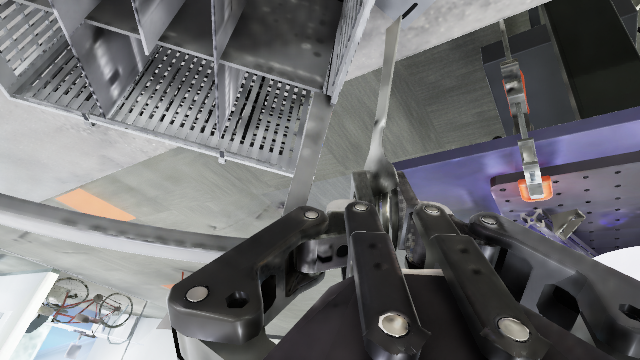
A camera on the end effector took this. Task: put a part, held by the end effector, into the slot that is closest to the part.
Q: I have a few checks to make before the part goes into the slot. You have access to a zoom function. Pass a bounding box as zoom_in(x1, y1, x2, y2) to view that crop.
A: zoom_in(340, 0, 440, 100)
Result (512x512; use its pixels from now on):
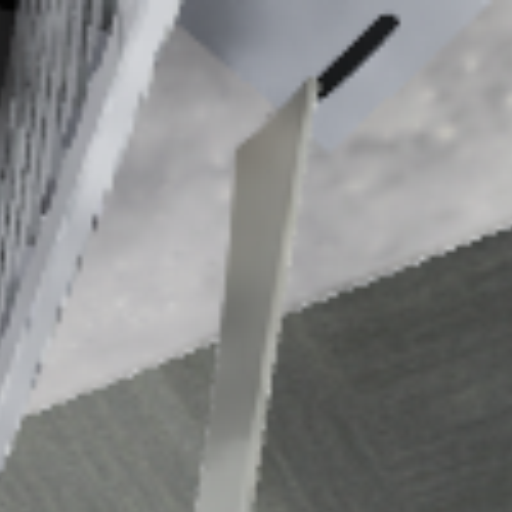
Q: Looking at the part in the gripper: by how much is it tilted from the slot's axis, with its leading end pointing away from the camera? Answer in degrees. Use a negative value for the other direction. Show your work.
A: If it were straight, the part would be seen about 32° from end-on
It's seen about 33° from end-on
Its back end leans 33 - 32 = 1° away from the camera, so its leading end points towards the camera
Final answer: -1
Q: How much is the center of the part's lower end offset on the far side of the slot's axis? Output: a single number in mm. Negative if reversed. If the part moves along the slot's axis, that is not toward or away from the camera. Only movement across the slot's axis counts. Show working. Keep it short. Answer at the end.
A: Leading end at (276, 116), slot at (352, 58)
Gap along the axis ≈ 15.9 mm
Pushed straight in, it lands at (283, 48)
Its miss has a component of 12.0 px towards the camera
Scale that way ≈ 7.14 px/mm
Offset = 12.0 / 7.14 = 1.7 mm
Final answer: -1.7
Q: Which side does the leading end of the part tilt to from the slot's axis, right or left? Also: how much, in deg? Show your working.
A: Leading end at (276, 116)
50 mm back along its center line: (256, 375)
If it were straight, that would be at (252, 366)
The difference has a component of 4.2 px right
At about 8.79 px/mm, that's 4.2 / 8.79 = 0.5 mm
Its back end leans asin(0.5 / 50) = 1° that way, so its leading end points left
Final answer: 1° left
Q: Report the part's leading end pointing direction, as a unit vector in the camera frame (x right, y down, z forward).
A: [0.16, -0.84, 0.52]
